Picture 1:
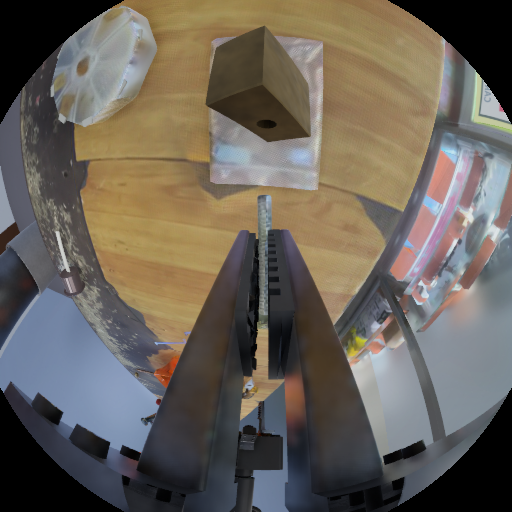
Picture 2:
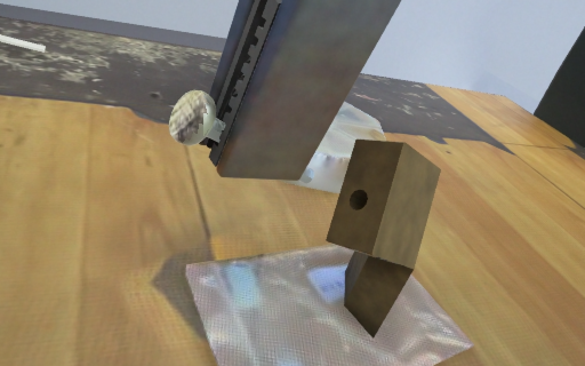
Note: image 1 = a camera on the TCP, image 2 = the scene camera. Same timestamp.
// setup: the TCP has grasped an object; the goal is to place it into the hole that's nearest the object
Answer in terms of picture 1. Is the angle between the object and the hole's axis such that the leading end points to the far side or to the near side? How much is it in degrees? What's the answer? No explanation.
2° to the far side
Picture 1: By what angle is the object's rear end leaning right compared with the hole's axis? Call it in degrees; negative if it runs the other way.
3
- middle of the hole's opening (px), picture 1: (266, 124)
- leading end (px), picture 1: (264, 195)
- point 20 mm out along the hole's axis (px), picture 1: (264, 176)
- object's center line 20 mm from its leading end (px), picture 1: (264, 254)
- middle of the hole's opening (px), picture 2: (358, 199)
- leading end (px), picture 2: (308, 176)
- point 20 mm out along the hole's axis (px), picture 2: (321, 182)
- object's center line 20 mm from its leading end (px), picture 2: (263, 153)
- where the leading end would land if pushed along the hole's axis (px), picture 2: (358, 200)
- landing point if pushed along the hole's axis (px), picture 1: (266, 124)
